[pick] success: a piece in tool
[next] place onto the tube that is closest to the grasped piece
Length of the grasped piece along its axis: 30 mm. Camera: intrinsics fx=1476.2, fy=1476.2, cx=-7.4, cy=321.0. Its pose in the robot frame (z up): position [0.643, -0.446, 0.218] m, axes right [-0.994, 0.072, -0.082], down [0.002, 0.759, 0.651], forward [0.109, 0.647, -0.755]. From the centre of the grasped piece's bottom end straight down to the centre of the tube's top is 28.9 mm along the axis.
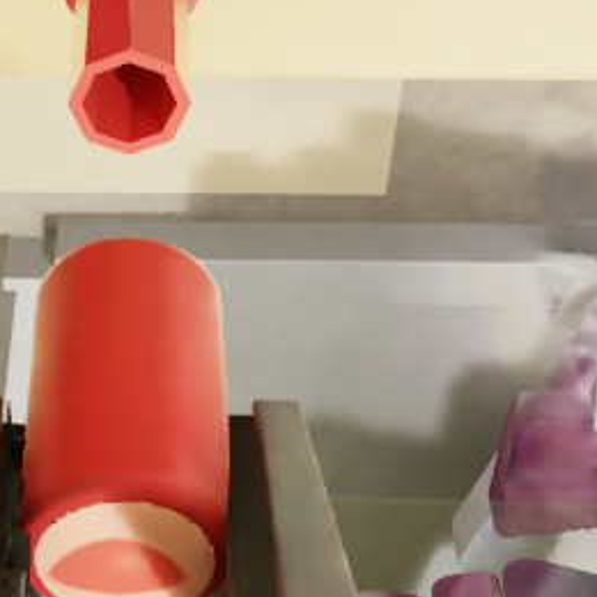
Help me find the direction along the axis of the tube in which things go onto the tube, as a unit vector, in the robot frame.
[0.00, 0.00, -1.00]
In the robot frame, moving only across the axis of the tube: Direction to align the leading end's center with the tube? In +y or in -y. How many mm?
-y, 3.5 mm
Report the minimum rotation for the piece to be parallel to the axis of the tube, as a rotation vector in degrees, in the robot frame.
[1, 0, 0]
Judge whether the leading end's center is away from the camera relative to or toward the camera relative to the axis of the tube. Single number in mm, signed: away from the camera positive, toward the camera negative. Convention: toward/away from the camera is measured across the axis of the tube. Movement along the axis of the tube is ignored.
3.5
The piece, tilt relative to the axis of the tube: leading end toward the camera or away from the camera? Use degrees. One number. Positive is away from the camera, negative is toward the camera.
-1
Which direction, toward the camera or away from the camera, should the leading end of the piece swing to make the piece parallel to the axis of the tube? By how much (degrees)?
Away, 1°
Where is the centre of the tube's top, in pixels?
[128, 104]
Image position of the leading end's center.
[128, 306]
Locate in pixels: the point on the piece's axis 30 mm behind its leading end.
[124, 560]
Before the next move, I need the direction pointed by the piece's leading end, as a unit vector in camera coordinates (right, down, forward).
[0.08, -0.66, 0.75]
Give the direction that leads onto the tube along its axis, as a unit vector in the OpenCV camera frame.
[0.08, -0.65, 0.75]
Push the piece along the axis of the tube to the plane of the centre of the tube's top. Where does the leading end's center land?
[131, 132]
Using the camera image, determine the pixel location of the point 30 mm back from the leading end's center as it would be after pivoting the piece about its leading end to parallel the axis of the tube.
[123, 558]
